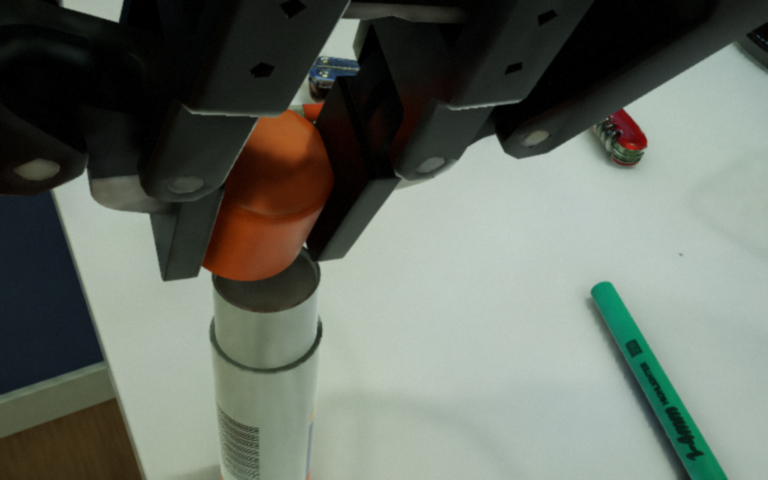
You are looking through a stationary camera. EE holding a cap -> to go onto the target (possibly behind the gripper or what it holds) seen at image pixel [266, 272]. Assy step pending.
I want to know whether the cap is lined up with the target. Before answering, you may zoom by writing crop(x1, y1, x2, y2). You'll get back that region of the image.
crop(110, 50, 470, 410)
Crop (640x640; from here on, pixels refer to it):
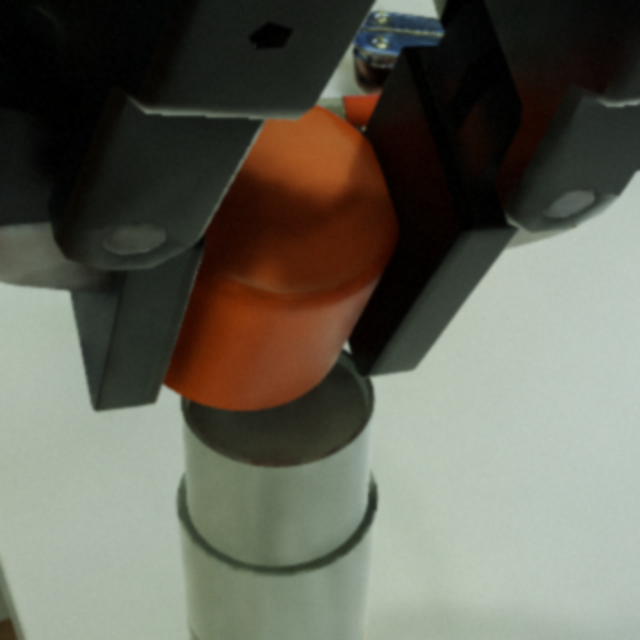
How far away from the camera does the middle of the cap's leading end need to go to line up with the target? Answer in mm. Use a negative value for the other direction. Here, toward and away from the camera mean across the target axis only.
-4.0
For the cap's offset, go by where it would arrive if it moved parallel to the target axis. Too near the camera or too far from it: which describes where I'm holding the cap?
Too far from it.
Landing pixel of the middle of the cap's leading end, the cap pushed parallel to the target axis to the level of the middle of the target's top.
[236, 373]
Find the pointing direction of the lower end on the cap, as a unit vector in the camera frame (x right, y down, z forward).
[-0.35, 0.47, 0.81]
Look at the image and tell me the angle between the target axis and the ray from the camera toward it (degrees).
44 degrees
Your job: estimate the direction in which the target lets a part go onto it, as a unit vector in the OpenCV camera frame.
[-0.12, 0.73, 0.67]
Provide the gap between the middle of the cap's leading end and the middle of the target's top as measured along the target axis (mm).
11.1 mm
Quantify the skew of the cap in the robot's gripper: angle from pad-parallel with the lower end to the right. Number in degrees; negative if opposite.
-1
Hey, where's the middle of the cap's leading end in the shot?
[234, 307]
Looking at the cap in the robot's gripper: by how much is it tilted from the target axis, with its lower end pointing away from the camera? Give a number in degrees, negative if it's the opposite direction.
19
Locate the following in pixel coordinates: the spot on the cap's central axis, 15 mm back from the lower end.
[259, 241]
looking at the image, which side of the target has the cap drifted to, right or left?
left
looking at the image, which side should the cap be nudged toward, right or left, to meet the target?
right
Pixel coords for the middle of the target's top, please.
[278, 395]
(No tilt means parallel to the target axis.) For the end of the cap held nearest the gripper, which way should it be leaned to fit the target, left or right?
left
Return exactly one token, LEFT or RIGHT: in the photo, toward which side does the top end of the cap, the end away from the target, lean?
RIGHT
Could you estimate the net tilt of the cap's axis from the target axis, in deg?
22 degrees
